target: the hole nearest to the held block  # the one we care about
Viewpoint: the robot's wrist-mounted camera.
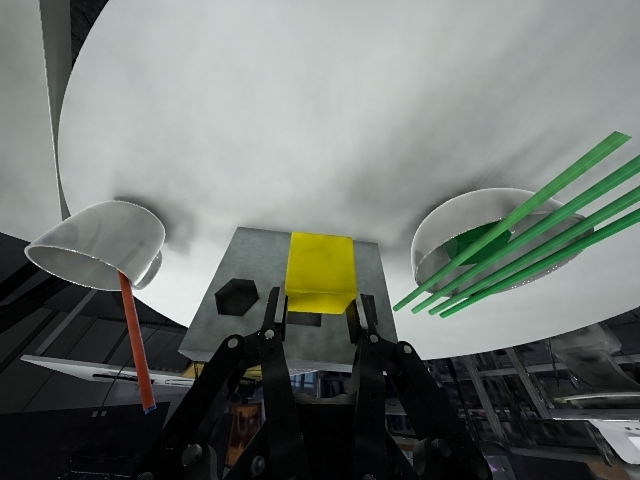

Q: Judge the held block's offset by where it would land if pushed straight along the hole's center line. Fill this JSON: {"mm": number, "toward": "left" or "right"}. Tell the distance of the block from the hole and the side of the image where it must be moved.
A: {"mm": 13, "toward": "left"}
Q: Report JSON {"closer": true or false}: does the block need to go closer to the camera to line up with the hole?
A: {"closer": false}
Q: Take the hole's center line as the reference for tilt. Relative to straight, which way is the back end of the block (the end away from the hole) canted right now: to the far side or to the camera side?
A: Camera side
